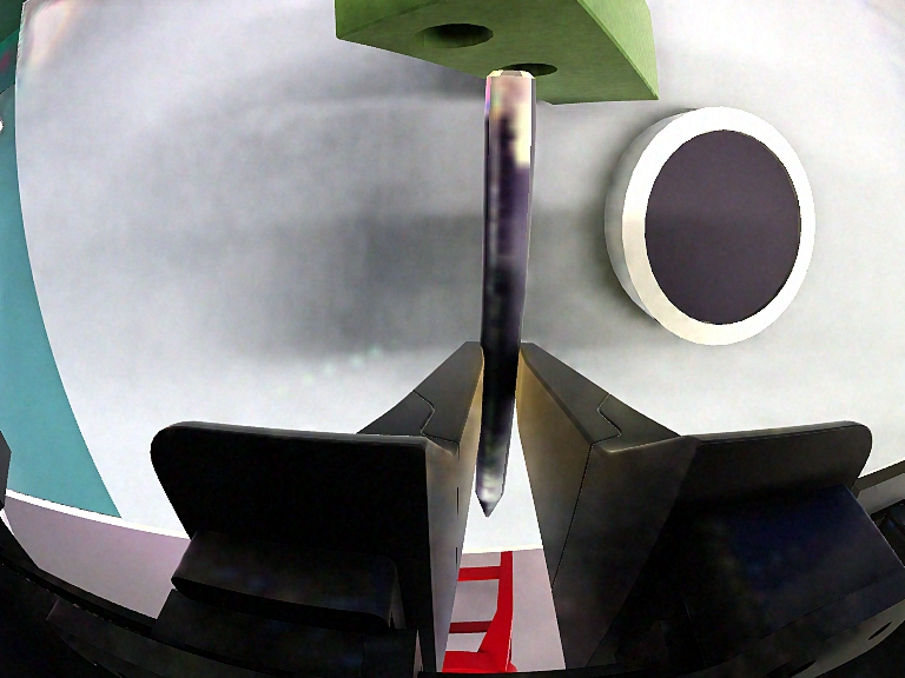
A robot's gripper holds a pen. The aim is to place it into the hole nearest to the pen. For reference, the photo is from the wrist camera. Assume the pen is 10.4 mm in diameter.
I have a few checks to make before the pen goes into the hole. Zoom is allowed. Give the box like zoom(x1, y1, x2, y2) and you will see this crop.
zoom(380, 0, 750, 370)
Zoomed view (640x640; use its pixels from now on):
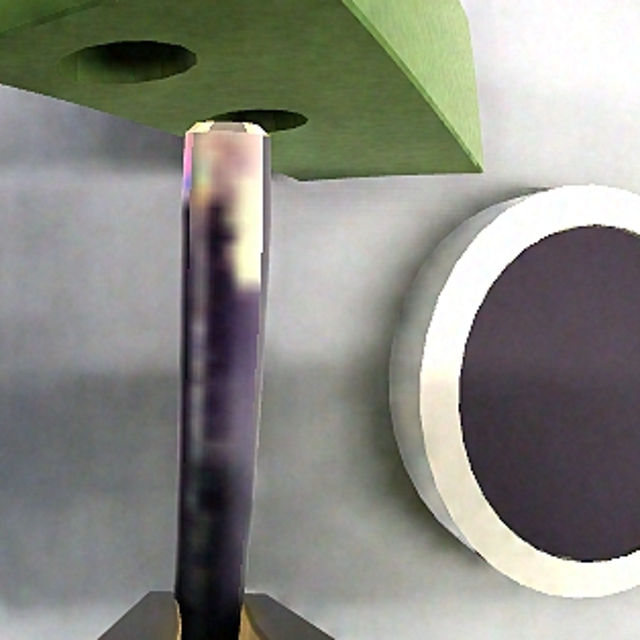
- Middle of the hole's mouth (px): (126, 64)
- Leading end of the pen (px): (227, 125)
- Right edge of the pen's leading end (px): (270, 127)
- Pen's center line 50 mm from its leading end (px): (212, 530)
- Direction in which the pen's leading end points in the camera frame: [0.00, -0.88, -0.47]
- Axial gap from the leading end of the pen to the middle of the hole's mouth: 8.4 mm
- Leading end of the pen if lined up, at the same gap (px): (131, 131)
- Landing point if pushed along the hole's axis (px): (222, 57)
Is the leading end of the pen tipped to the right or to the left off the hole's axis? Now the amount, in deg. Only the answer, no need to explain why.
Right, 5°
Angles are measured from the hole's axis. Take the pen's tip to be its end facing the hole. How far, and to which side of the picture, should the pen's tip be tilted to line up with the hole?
5° to the left
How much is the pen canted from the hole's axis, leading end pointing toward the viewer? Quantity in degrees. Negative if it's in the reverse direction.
8
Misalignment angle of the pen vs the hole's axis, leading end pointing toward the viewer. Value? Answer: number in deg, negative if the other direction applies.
8
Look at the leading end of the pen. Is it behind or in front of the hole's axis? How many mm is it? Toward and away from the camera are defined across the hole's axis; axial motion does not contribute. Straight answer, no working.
In front, 0.2 mm
